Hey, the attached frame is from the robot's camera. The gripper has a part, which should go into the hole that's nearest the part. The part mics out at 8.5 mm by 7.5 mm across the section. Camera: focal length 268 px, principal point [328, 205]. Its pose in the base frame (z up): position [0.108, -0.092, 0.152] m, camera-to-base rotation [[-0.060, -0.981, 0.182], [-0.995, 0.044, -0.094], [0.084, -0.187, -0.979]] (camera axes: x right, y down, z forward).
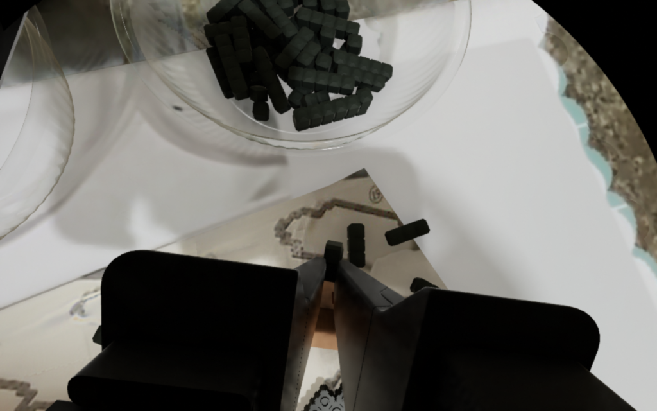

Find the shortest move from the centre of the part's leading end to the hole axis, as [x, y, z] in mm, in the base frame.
[-2.1, -6.2, 2.4]
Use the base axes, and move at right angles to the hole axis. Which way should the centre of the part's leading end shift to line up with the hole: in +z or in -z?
+z
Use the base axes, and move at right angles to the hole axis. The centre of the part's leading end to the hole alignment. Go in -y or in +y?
-y
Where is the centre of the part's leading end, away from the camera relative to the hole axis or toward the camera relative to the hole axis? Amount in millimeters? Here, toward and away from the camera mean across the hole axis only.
away, 1.6 mm
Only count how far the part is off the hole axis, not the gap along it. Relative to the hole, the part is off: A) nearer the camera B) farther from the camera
B
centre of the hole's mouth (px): [342, 298]
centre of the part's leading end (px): [329, 278]
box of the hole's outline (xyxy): [331, 291, 353, 306]
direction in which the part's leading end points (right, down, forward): [-0.15, 0.97, 0.18]
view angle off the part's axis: 65°
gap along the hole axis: 7.2 mm
